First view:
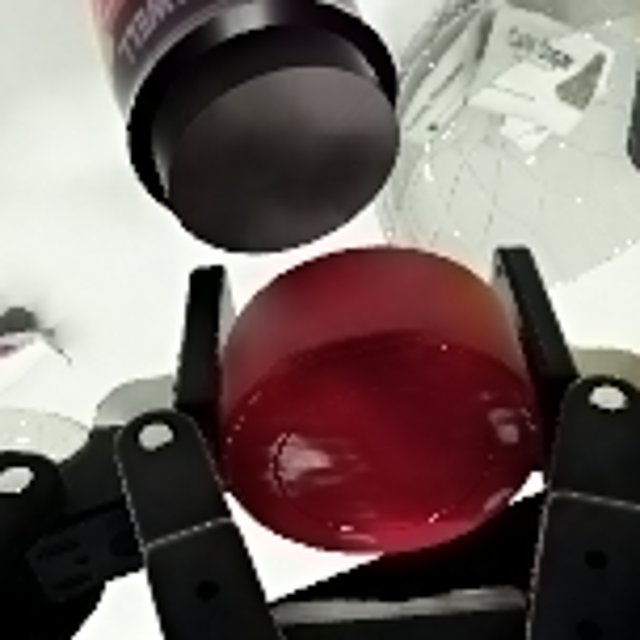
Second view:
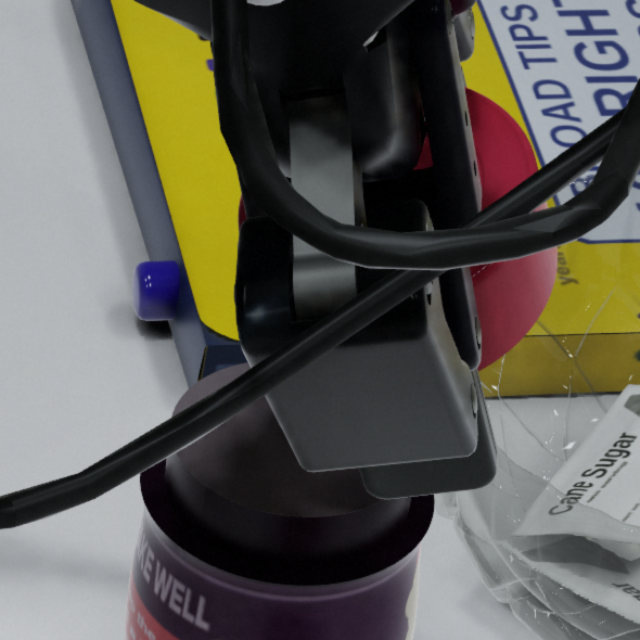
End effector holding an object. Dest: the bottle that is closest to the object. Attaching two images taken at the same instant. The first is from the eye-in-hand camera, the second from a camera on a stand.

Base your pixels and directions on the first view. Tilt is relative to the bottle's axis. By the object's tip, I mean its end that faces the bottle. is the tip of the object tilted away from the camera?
yes
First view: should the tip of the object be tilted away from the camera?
no
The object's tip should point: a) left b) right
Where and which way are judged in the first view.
a
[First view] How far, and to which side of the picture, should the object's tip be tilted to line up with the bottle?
11° to the left
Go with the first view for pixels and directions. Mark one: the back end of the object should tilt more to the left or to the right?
right
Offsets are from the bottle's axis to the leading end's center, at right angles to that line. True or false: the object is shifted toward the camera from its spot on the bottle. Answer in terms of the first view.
False
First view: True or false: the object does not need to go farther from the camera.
True
